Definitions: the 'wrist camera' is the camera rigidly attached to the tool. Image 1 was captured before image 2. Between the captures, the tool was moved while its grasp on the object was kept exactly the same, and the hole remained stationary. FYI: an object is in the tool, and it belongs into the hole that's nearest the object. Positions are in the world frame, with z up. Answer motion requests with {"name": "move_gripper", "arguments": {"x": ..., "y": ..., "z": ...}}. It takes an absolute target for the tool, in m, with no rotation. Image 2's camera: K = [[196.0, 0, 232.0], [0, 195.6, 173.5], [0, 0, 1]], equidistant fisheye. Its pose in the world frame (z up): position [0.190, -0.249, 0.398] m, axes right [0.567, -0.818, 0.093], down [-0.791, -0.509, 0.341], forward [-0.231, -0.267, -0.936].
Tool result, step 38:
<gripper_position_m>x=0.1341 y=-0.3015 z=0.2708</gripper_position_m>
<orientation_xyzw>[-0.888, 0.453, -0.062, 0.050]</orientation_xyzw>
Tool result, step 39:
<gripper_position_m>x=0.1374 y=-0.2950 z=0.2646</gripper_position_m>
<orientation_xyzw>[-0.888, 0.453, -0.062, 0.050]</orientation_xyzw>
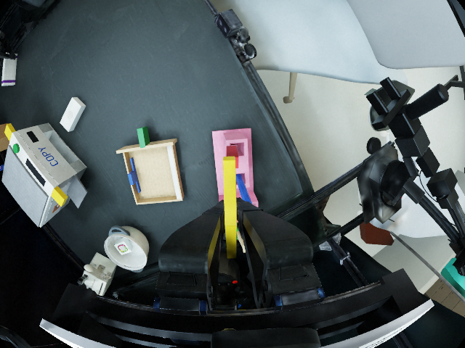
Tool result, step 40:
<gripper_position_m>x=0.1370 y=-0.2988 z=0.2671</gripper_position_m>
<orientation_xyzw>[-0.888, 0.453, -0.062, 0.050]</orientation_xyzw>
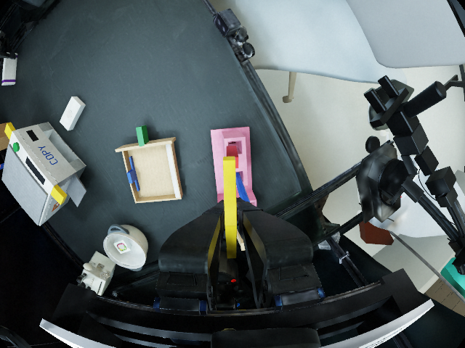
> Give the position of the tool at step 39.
x=0.1374 y=-0.2950 z=0.2646
